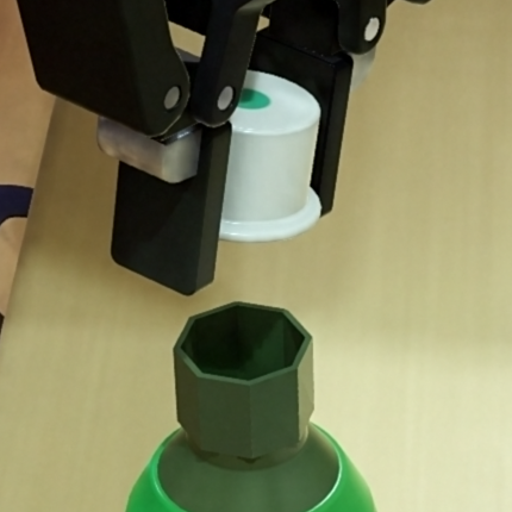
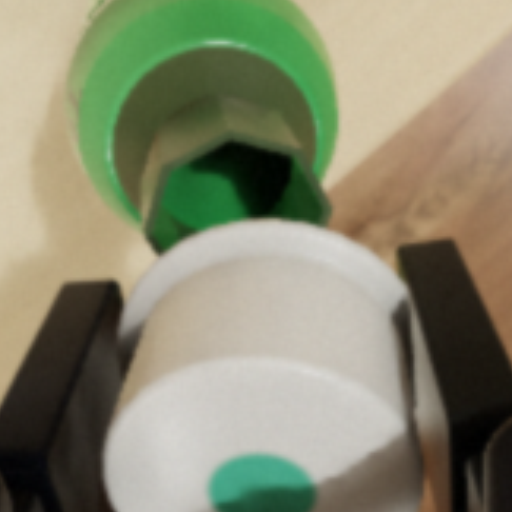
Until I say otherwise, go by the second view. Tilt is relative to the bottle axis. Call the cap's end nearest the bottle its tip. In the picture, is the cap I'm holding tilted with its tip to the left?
No

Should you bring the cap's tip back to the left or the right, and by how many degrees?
The left, 12°

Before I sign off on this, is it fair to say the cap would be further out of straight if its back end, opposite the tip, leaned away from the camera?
No

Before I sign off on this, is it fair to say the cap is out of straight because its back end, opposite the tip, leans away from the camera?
No

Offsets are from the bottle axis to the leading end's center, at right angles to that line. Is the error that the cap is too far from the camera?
Yes

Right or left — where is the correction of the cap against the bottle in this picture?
Right

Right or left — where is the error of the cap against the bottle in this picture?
Left

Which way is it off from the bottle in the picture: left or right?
Left
